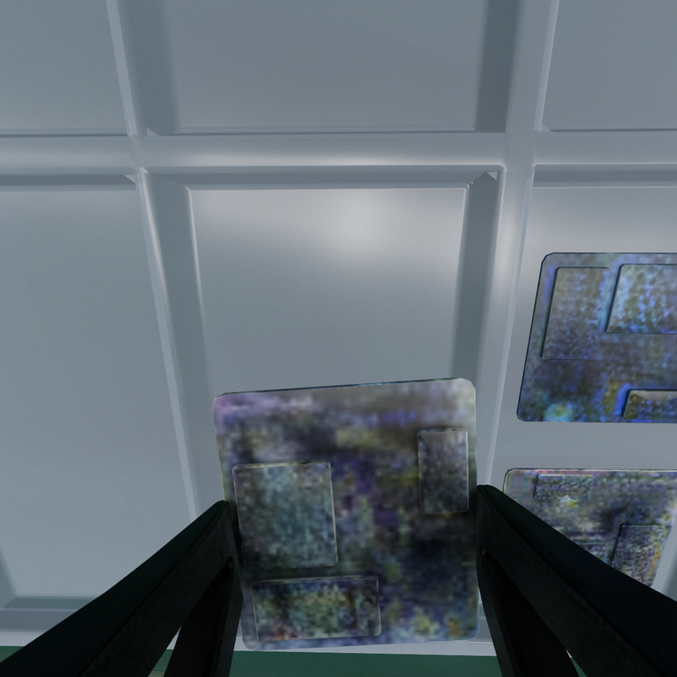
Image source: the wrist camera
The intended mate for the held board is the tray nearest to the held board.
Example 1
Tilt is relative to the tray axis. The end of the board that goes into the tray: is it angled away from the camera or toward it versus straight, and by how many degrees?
Away from the camera, 10°
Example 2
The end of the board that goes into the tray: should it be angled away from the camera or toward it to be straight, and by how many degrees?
Toward the camera, 10°
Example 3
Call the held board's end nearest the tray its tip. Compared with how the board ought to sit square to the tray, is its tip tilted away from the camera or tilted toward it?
Away from the camera
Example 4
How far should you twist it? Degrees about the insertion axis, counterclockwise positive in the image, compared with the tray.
-4
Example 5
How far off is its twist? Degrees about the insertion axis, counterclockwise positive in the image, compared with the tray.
+4
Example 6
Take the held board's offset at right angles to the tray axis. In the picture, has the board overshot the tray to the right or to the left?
It has overshot to the right.
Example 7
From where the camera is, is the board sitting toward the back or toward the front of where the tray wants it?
front
